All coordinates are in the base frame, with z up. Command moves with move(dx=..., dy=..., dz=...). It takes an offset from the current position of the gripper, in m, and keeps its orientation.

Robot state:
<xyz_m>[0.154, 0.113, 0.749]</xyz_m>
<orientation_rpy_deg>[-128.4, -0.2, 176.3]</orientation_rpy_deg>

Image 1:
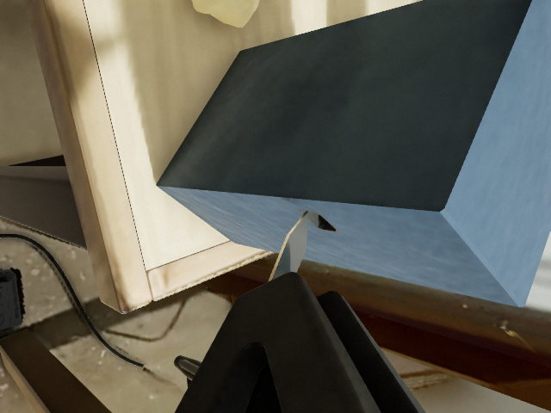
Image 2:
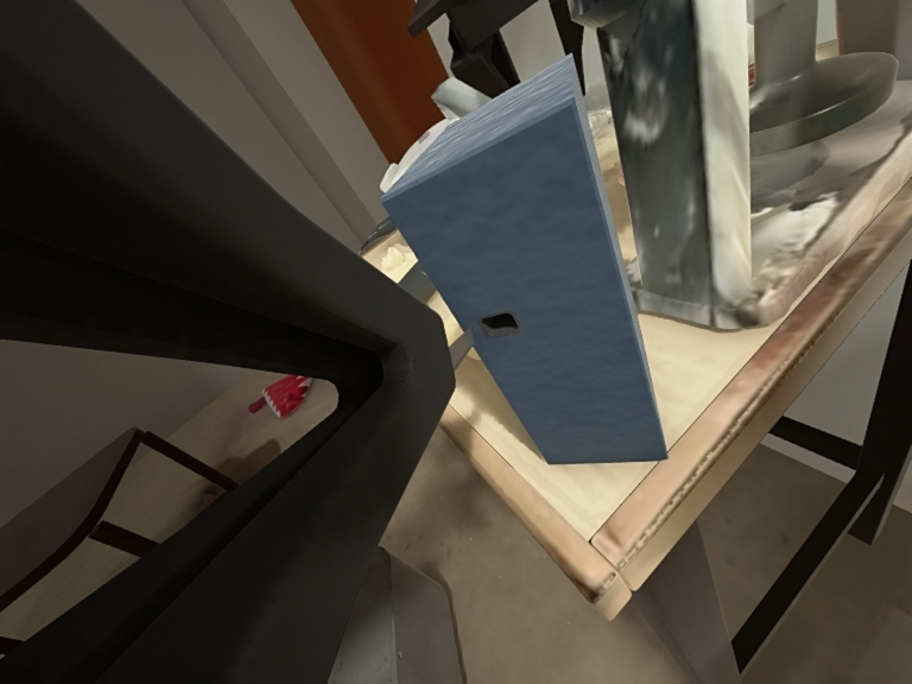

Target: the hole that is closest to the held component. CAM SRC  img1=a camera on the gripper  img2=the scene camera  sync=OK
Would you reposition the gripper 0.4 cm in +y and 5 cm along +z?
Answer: move(dx=0.000, dy=0.004, dz=0.050)
